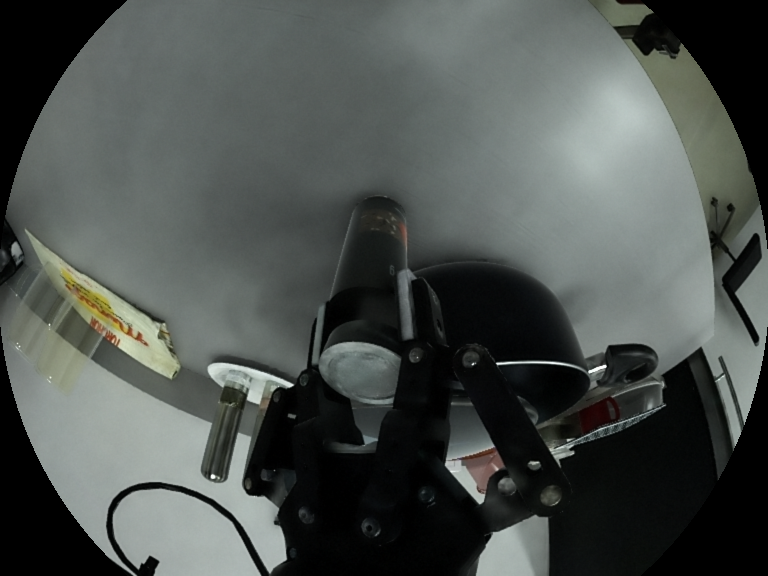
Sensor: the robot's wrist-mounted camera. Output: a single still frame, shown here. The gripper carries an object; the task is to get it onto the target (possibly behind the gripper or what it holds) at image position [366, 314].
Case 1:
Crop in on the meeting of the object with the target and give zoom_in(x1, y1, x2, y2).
zoom_in(290, 220, 480, 410)
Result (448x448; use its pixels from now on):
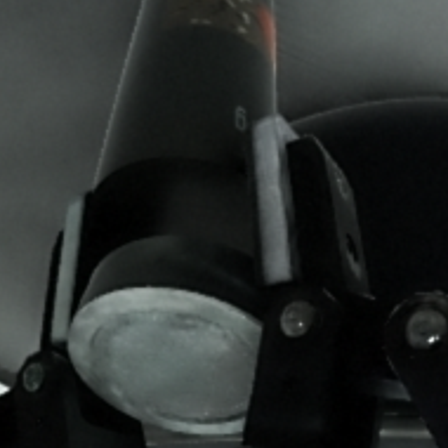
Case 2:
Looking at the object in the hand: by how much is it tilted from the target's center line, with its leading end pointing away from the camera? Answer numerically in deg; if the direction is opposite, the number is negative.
11
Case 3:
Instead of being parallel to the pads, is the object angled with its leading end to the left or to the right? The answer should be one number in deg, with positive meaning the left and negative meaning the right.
-1
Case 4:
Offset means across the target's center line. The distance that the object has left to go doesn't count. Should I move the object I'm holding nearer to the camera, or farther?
I should move it farther.
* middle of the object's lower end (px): (193, 318)
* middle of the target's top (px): (181, 223)
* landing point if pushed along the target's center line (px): (203, 217)
